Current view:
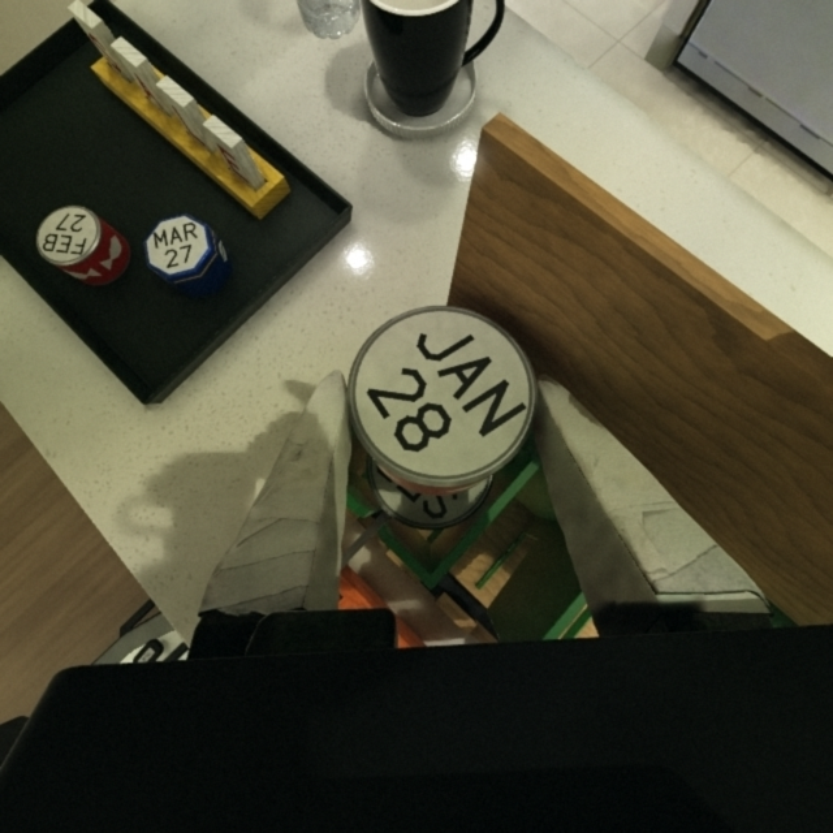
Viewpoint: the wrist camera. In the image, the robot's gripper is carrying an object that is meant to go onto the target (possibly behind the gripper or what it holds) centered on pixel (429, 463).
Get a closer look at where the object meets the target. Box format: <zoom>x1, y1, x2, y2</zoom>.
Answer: <zoom>280, 300, 590, 610</zoom>
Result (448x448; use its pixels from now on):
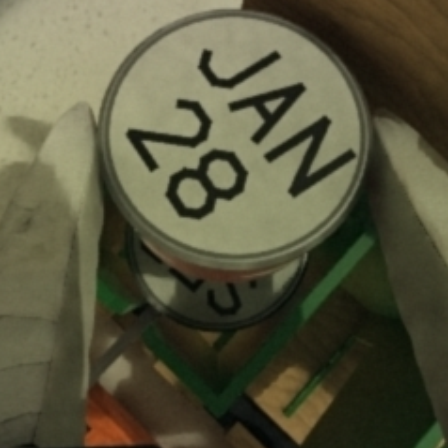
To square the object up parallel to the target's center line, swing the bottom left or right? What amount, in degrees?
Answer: Right, 1 degree
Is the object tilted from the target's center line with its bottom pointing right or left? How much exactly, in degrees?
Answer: Left, 1 degree
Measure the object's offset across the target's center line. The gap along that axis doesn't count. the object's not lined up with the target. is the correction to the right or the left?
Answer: to the left
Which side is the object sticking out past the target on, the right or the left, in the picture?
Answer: right
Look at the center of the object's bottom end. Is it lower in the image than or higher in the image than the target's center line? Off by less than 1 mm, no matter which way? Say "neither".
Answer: Higher
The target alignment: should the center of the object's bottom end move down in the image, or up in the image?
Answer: Down
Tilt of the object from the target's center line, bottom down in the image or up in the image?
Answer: Down
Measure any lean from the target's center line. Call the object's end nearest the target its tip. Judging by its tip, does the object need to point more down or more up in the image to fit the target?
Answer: up
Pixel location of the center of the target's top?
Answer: (216, 236)
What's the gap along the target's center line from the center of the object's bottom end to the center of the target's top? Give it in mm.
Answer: Can't tell exactly when looking along the axis: probably 18 to 35 mm. A look from the side would help.
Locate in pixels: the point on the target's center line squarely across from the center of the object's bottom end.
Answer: (216, 231)
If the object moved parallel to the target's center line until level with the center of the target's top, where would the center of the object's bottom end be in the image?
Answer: (226, 187)
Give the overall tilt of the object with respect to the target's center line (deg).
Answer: 5 degrees
